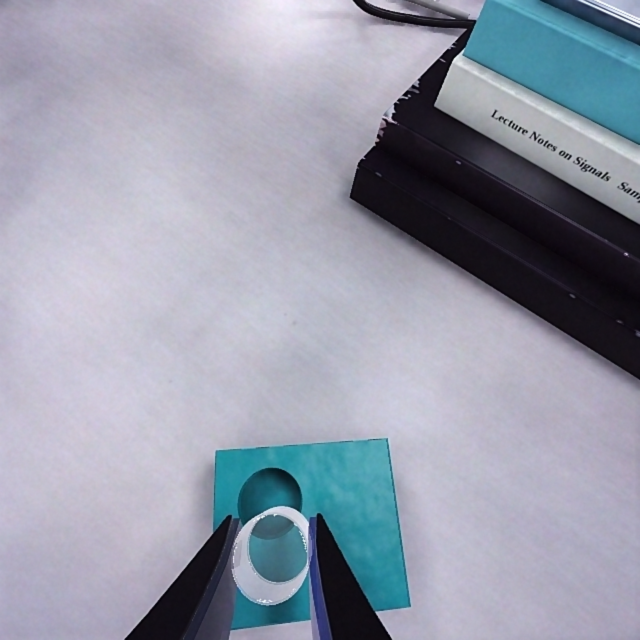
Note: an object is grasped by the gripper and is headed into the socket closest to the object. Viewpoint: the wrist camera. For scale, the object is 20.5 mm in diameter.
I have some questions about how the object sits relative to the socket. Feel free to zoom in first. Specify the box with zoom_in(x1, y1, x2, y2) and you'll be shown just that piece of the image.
zoom_in(130, 360, 410, 640)
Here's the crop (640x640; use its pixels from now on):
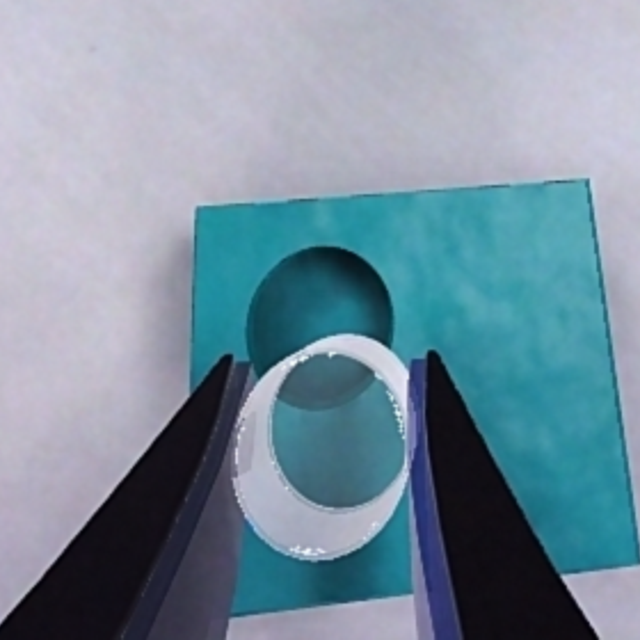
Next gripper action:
Swing the object's back end 5 degrees right and 3 degrees down in the image, pivoting on its leading end. Shift the object 3.9 mm left and 10.8 mm up in the image. Then guide it straight in.
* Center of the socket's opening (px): (320, 325)
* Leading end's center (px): (343, 420)
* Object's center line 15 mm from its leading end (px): (331, 436)
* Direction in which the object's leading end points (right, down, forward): [0.00, 0.44, 0.90]
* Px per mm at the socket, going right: 6.8
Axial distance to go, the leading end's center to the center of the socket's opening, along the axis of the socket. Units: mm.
Hard to tell from nearly end-on: roughly 1 to 16 mm. A look from the side would settle it.
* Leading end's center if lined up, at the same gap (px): (318, 330)
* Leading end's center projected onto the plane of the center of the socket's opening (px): (343, 409)
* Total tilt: 6 degrees
